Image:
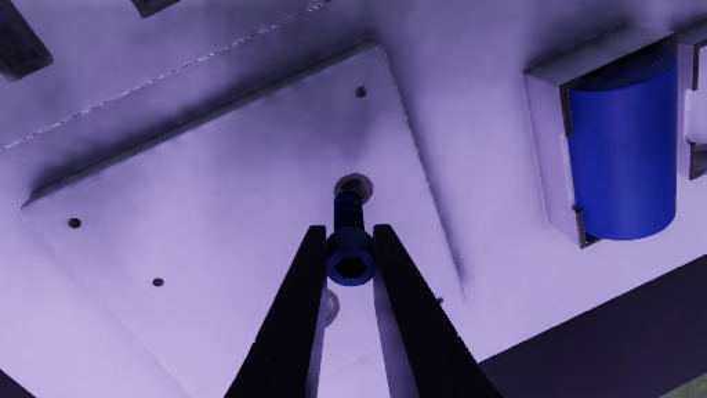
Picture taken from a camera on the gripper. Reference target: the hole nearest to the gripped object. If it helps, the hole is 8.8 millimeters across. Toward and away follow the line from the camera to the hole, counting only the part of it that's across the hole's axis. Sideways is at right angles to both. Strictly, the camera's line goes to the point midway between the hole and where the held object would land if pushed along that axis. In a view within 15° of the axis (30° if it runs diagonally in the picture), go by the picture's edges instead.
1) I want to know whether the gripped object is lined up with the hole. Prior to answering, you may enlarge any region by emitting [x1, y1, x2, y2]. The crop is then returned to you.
[270, 150, 420, 300]
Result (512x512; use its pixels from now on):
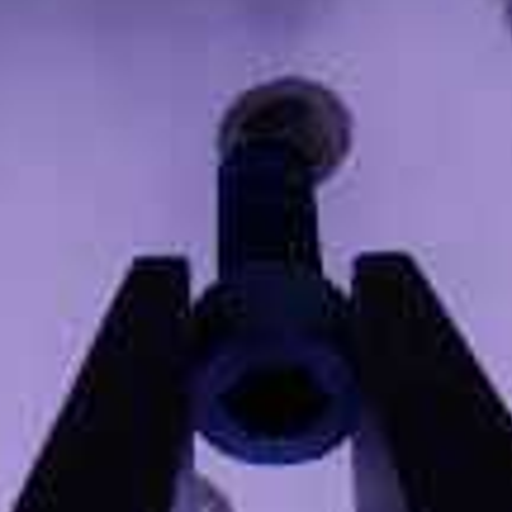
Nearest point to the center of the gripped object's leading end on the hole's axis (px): [321, 207]
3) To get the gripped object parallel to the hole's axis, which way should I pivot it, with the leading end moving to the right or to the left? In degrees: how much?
13.9° left
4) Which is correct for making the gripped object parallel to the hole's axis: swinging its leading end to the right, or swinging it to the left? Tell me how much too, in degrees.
13.9° left
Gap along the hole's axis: 13.6 mm
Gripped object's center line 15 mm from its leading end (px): [266, 283]
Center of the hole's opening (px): [284, 139]
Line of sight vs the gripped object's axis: 34.2°
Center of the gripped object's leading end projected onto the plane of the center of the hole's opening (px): [231, 106]
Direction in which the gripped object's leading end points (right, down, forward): [-0.02, -0.56, 0.83]
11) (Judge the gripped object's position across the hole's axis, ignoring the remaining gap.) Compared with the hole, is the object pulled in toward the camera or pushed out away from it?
Pulled in
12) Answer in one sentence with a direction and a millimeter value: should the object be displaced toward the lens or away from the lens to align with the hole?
It should be displaced 5.6 mm away from the lens.
